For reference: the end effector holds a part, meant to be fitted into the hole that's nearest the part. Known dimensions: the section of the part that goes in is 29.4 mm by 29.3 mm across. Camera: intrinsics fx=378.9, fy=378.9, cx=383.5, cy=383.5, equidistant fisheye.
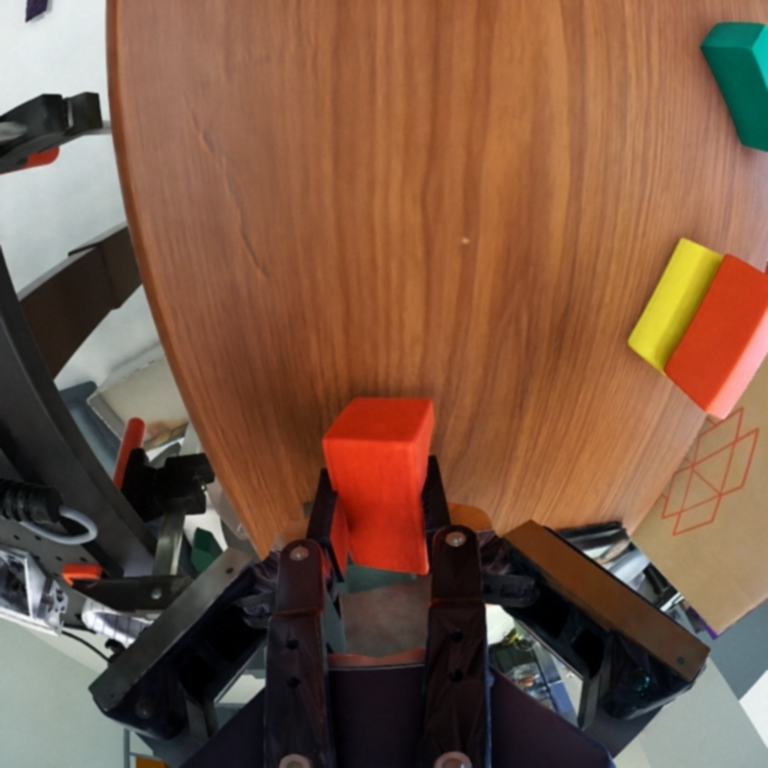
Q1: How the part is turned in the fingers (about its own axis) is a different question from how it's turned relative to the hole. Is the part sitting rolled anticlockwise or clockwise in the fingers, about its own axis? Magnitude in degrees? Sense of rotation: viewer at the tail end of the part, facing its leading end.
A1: 17.3° clockwise
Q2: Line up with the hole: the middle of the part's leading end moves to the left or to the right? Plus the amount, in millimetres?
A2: 12.1 mm left
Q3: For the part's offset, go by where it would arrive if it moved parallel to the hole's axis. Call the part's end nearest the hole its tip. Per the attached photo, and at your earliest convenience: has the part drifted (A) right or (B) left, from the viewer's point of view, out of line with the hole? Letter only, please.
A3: A
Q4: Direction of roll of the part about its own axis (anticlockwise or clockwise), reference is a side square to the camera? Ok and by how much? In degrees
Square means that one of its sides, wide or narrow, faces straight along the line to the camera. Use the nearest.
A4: 21.3° clockwise
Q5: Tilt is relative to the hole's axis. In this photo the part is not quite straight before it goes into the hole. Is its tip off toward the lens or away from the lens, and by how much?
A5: Toward the lens, 12.6°
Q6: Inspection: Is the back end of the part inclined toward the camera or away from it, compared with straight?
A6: The back end is inclined 12.6° away from the camera.
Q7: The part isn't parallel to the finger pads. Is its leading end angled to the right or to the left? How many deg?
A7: 0.6° left
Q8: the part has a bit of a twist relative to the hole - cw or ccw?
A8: cw
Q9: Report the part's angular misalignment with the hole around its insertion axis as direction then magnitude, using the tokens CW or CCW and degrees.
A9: CW 26.7
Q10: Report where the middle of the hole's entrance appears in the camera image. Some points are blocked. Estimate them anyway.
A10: (371, 554)
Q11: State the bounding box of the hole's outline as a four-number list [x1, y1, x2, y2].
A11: [329, 516, 417, 595]
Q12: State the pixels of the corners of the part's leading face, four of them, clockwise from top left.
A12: (375, 516), (441, 523), (427, 577), (353, 566)
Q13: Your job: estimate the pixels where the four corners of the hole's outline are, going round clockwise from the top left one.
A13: (329, 531), (399, 516), (417, 578), (338, 595)
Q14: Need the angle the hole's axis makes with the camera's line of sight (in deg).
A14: 28.8
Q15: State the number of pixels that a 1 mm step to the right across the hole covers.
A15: 2.4
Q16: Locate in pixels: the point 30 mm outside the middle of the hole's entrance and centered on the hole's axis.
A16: (360, 516)
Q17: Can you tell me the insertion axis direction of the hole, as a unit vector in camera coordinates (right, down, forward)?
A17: [0.10, 0.80, 0.59]
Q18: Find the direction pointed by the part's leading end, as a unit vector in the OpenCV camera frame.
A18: [0.12, 0.91, 0.40]
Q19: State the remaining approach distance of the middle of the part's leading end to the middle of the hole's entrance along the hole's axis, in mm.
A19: 7.4 mm
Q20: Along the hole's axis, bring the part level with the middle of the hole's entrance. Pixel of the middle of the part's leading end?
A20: (400, 552)
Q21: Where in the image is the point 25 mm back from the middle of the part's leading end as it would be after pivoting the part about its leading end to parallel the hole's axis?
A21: (393, 510)
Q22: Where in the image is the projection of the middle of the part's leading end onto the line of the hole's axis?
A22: (368, 546)
